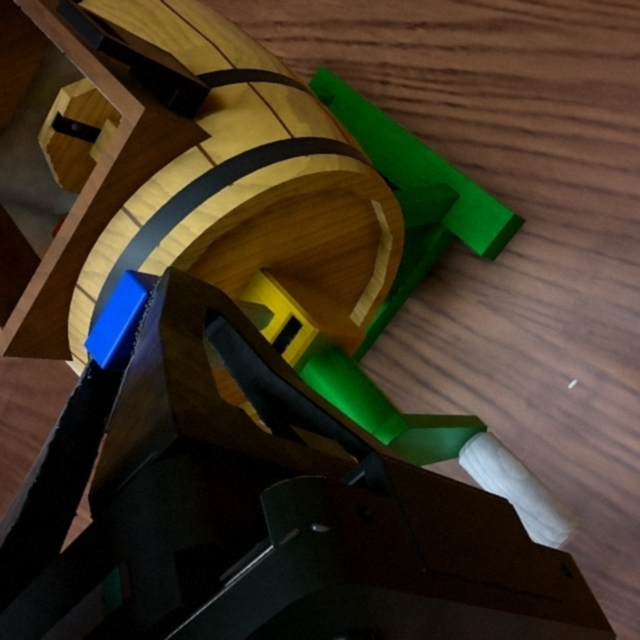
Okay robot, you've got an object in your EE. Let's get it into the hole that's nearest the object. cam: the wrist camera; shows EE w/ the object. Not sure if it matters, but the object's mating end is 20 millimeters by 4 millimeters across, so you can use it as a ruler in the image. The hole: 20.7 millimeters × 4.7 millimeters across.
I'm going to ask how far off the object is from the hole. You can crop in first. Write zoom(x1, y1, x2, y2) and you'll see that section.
zoom(90, 210, 380, 500)
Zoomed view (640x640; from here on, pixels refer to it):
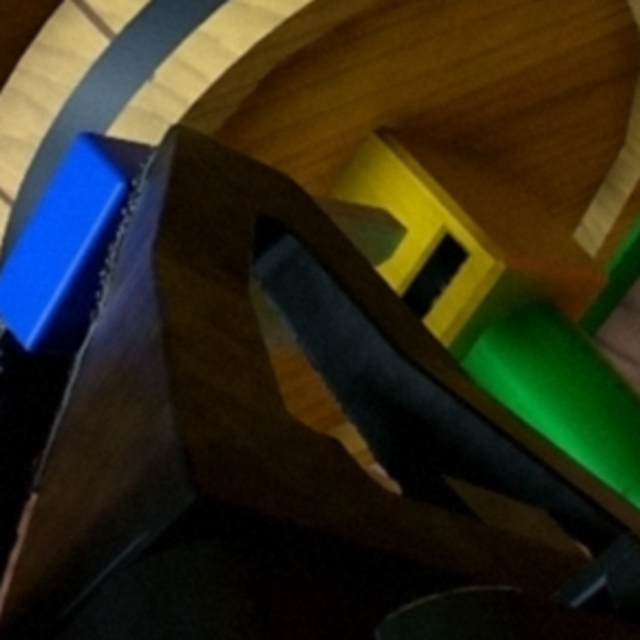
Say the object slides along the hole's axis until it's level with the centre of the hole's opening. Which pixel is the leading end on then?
(439, 292)
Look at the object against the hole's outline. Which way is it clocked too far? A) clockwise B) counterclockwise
B
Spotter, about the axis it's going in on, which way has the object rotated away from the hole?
Counterclockwise
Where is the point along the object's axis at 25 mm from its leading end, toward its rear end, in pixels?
(229, 265)
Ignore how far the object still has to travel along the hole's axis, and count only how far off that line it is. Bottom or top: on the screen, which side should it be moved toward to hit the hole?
bottom
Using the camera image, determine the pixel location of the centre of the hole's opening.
(412, 302)
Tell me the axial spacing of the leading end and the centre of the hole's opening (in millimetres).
15
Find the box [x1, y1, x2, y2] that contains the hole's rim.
[358, 228, 467, 374]
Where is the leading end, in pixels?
(367, 283)
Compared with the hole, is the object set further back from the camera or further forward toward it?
Further forward
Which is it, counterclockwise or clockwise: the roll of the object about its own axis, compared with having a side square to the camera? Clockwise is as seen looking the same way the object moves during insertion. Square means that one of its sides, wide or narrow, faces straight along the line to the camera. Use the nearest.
Clockwise
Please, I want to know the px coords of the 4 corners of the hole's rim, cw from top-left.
(443, 228), (467, 253), (380, 374), (358, 348)
